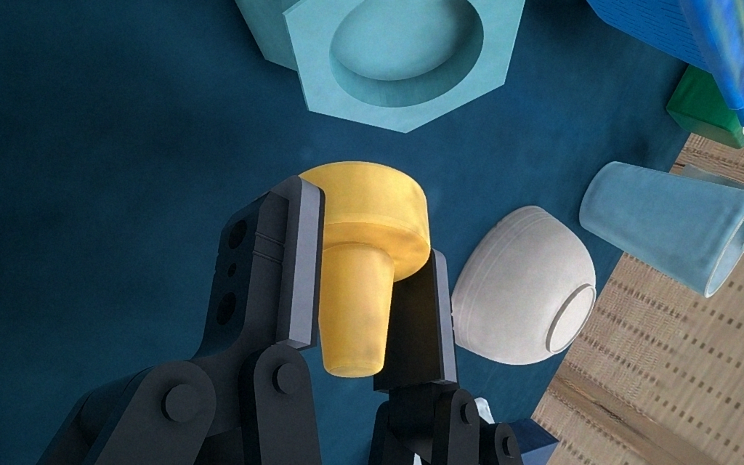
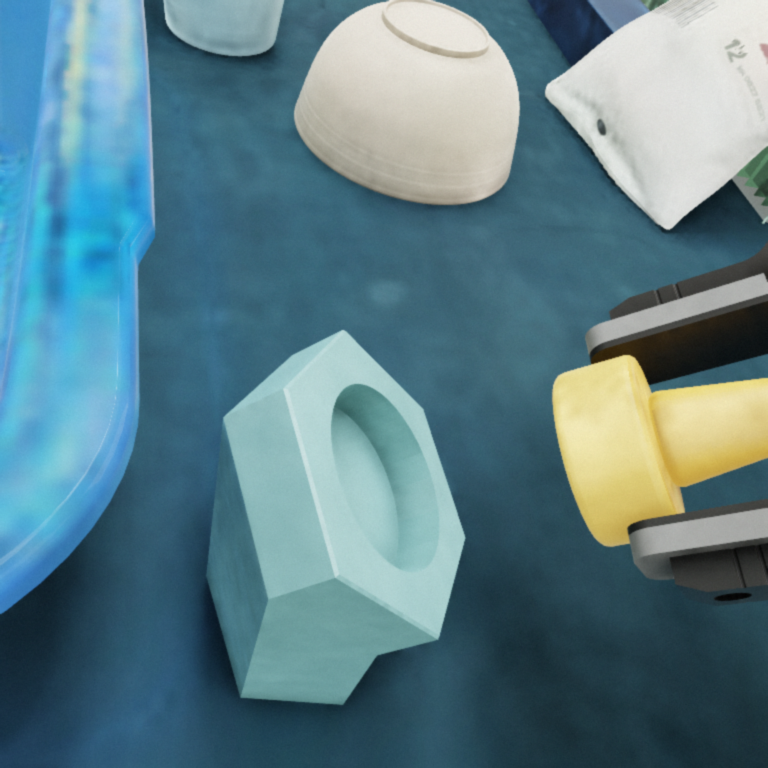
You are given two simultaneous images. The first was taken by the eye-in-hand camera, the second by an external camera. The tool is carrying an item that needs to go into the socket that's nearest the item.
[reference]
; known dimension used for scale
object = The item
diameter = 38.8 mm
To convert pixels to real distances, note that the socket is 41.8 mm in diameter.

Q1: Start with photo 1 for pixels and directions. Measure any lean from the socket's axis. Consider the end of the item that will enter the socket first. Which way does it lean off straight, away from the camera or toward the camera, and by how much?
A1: Away from the camera, 3°
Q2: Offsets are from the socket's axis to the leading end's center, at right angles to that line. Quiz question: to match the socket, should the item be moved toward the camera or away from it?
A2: Toward it
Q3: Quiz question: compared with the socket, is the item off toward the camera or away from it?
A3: Away from it
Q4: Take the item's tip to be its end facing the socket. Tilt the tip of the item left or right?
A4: Left
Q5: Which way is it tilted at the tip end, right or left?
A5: right
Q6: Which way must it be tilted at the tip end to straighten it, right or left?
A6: left
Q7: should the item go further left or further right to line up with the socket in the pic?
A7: further right
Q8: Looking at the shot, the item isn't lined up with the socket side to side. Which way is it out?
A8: Left
